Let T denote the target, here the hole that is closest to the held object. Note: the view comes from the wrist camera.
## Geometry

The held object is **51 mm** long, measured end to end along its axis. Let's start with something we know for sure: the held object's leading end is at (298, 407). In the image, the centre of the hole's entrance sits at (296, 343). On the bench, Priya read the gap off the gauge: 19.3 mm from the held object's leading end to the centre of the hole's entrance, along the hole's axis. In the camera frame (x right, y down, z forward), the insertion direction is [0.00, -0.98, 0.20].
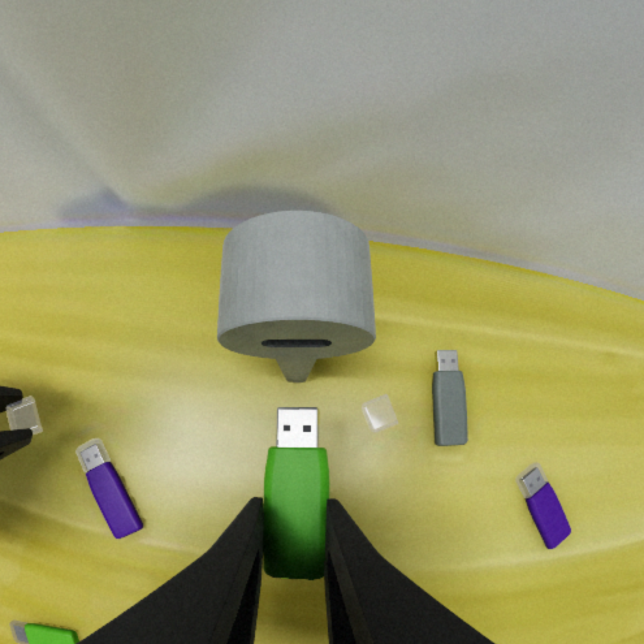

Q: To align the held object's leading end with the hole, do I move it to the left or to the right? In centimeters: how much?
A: Left, 0.1 cm
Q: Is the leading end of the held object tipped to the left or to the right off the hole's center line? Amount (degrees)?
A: Right, 1.5°
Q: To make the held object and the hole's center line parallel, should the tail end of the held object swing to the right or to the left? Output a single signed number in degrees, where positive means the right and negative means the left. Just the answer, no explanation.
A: 1.5
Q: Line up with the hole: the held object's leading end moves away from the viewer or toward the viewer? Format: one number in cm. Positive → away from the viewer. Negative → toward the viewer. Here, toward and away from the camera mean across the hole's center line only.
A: 0.0
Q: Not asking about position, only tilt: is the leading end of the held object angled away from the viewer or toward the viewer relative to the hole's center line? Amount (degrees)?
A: Away, 0.1°
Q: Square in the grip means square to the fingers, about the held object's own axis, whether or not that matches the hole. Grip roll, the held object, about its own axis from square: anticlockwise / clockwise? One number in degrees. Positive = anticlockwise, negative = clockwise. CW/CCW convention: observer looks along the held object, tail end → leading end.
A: 8.6
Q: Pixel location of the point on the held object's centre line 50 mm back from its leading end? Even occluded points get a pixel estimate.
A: (294, 574)
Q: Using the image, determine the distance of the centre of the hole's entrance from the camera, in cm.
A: 11.5 cm
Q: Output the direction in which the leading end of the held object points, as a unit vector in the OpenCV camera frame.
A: [0.02, -0.98, 0.21]
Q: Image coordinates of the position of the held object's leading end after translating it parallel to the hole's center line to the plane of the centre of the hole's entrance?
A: (298, 343)
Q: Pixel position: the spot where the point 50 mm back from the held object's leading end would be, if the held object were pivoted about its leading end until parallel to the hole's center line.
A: (299, 574)
